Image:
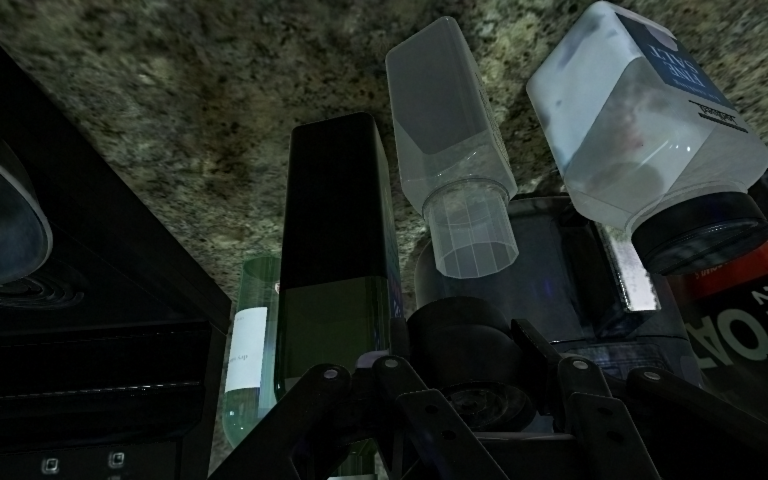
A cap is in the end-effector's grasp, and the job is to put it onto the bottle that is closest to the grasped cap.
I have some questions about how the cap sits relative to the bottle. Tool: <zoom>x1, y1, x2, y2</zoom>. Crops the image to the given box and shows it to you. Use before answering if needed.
<zoom>350, 180, 630, 460</zoom>
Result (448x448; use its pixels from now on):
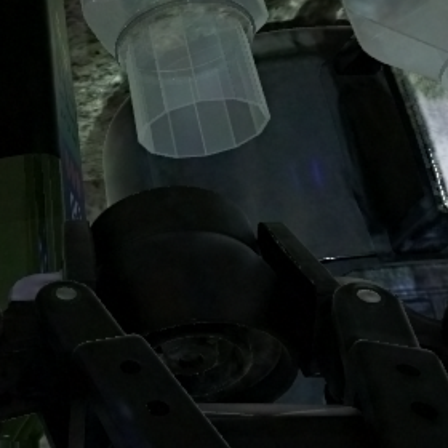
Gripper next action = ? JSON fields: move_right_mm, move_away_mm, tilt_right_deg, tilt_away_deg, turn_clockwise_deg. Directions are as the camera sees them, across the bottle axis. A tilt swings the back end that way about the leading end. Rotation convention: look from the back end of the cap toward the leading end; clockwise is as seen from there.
{"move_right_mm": 17.2, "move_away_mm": 7.9, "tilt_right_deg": -3, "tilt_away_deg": 23, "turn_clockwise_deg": 0}
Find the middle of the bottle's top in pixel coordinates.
(203, 130)
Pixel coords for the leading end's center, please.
(166, 245)
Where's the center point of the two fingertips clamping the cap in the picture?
(171, 247)
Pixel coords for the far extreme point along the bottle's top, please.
(206, 155)
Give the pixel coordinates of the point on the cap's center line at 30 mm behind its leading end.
(187, 343)
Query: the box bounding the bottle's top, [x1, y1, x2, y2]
[139, 97, 268, 157]
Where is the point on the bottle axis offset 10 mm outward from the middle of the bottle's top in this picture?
(209, 158)
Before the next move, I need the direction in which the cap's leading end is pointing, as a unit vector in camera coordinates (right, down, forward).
[-0.01, -0.59, 0.81]
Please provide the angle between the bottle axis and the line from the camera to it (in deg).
65°
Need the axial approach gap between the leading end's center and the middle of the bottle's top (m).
0.0369 m
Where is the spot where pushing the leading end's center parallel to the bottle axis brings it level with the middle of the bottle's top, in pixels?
(146, 129)
